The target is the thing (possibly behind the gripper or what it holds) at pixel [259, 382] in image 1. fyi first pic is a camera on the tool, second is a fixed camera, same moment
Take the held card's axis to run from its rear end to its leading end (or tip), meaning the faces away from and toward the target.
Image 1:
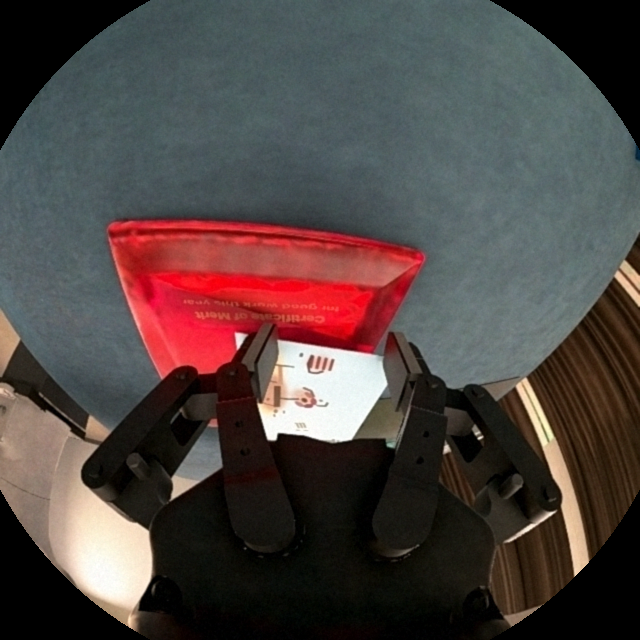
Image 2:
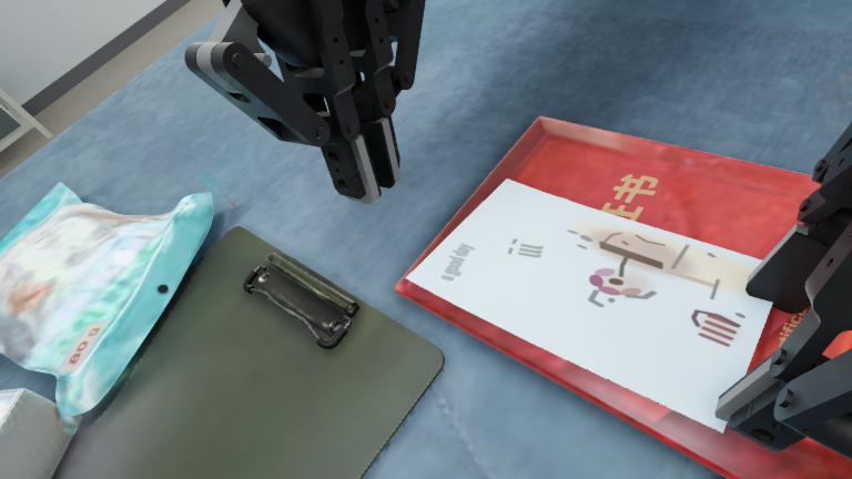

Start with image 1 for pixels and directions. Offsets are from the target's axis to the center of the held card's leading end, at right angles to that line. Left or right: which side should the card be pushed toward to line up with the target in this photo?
left
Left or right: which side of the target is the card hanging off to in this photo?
right
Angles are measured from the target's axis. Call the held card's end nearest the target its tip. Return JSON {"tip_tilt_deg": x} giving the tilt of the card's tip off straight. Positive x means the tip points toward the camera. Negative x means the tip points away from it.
{"tip_tilt_deg": -4}
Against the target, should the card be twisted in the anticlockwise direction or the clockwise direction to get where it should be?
clockwise
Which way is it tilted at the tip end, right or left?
right
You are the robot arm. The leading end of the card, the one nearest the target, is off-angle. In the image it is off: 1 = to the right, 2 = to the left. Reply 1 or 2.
1
